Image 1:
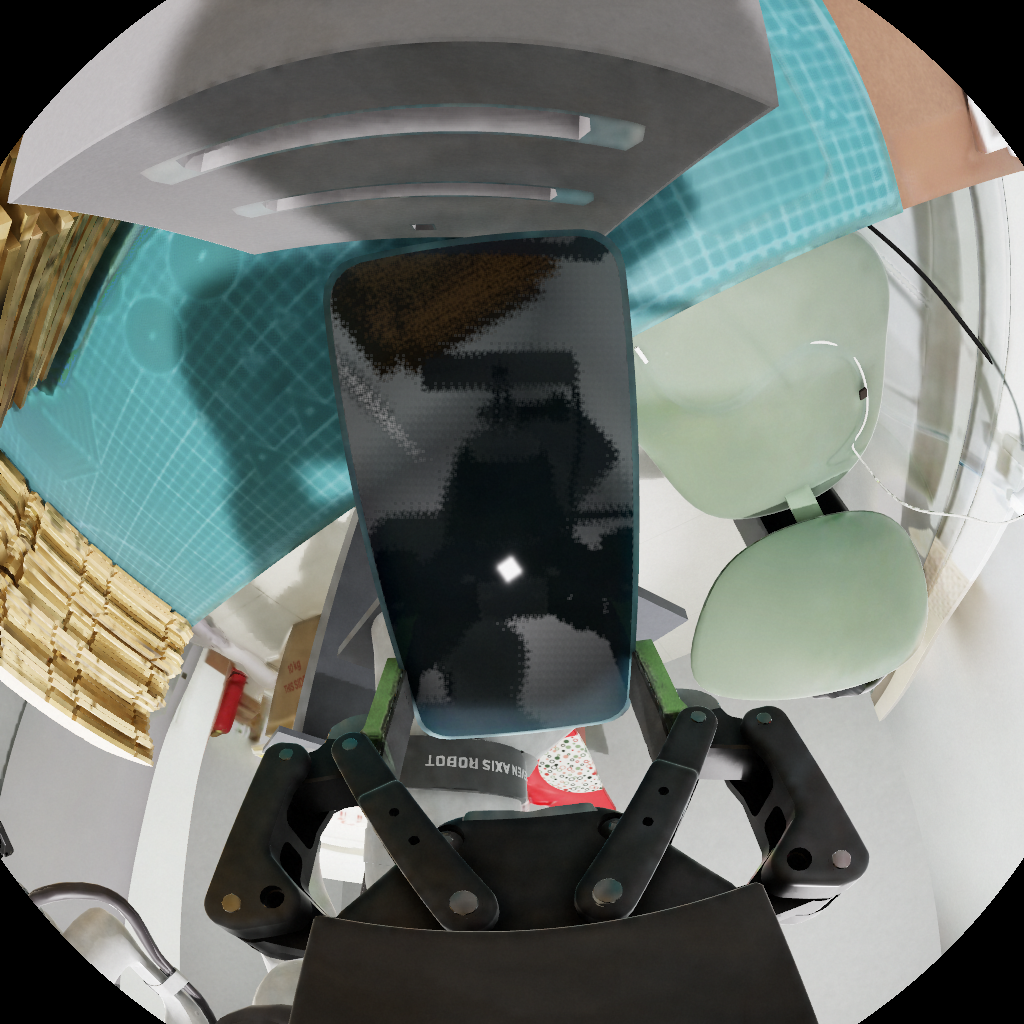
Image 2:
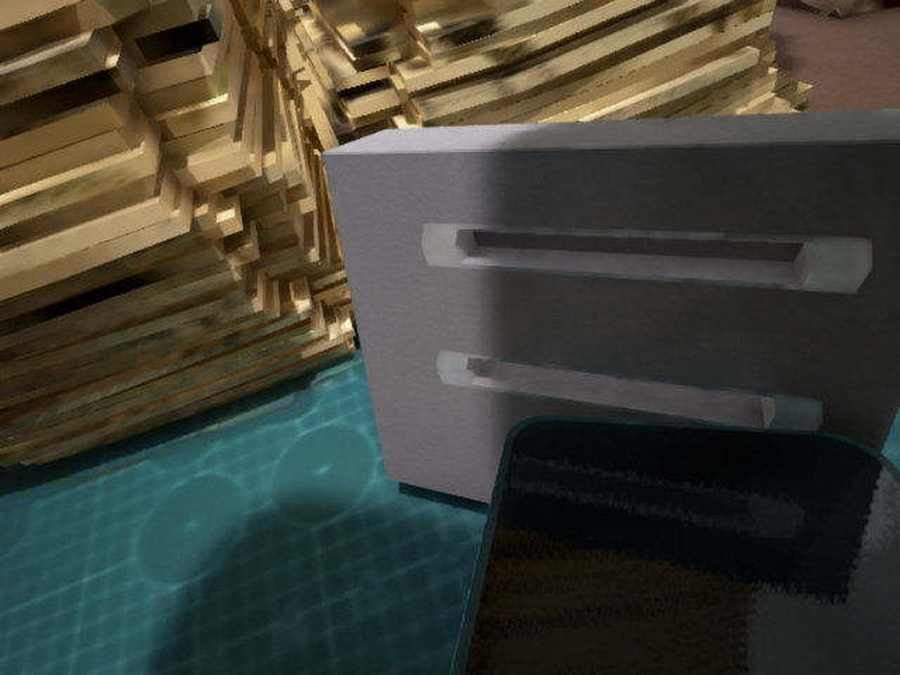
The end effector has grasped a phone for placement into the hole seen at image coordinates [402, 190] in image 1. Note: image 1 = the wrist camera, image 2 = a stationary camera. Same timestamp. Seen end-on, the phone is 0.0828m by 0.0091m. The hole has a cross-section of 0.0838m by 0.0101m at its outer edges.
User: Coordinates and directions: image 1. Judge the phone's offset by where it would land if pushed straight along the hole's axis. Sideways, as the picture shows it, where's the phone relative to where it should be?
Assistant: Too far right
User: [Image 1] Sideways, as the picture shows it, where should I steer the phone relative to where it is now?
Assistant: Further left
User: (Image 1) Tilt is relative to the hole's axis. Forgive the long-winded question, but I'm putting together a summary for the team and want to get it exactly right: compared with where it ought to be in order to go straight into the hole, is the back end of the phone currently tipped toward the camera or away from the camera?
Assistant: Toward
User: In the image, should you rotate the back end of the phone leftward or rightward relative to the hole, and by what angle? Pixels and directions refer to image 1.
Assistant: Leftward, 8°
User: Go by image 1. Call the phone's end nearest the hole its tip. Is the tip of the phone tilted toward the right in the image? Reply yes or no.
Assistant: no
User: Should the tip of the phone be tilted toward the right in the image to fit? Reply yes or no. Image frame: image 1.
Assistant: yes
